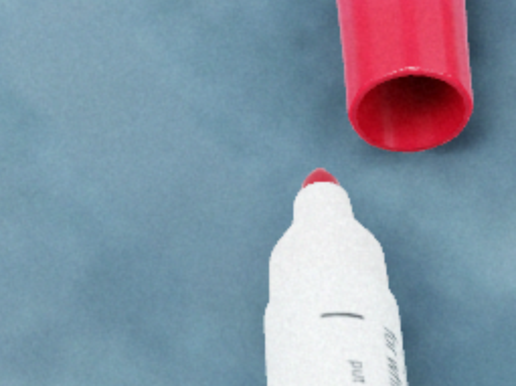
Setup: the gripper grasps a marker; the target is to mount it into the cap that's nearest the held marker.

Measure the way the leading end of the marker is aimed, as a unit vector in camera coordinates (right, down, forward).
[-0.06, -0.71, 0.70]
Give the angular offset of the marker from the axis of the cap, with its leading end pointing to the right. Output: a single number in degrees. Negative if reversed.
-1.4
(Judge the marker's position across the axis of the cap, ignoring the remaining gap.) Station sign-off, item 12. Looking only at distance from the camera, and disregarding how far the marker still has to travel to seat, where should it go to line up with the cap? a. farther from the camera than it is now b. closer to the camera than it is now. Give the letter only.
a
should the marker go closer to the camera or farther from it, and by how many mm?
farther from the camera, 4.7 mm
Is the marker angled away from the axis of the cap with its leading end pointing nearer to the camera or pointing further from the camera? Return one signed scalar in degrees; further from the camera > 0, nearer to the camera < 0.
13.9
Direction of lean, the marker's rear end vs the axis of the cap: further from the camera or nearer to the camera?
nearer
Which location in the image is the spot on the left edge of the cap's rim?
[356, 116]
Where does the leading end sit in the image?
[319, 173]
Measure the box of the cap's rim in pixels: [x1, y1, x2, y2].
[356, 75, 464, 148]
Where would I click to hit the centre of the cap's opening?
[410, 112]
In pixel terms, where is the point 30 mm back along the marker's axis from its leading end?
[333, 341]
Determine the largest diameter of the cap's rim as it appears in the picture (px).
109 px
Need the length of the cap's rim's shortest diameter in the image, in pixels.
73 px
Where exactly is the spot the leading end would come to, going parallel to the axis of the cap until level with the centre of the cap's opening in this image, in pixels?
[315, 93]
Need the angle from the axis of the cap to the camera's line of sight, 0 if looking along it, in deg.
48.8 degrees
